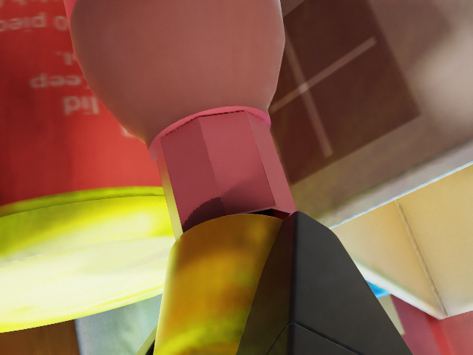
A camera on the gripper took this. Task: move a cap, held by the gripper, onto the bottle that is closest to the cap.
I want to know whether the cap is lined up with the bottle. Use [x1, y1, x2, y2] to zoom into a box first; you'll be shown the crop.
[100, 105, 350, 355]
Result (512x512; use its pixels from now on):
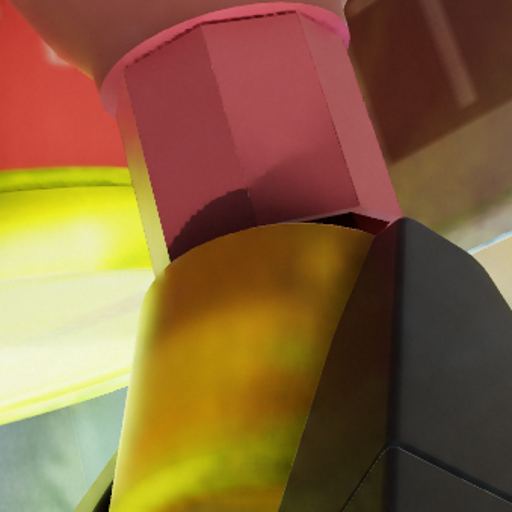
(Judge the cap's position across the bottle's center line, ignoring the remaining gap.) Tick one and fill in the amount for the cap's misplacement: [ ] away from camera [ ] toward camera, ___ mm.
Toward camera, 3.6 mm
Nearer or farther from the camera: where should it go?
farther
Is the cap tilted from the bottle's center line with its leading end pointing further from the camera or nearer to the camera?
further
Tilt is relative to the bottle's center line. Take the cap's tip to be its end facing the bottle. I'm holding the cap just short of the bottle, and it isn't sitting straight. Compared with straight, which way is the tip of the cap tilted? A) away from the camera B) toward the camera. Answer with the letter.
A
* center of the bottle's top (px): (280, 257)
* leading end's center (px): (302, 316)
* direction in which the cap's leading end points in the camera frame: [0.03, -0.70, 0.71]
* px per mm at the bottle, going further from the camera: 2.2
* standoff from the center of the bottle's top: 7.7 mm
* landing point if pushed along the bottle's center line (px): (282, 248)
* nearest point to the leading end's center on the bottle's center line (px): (299, 323)
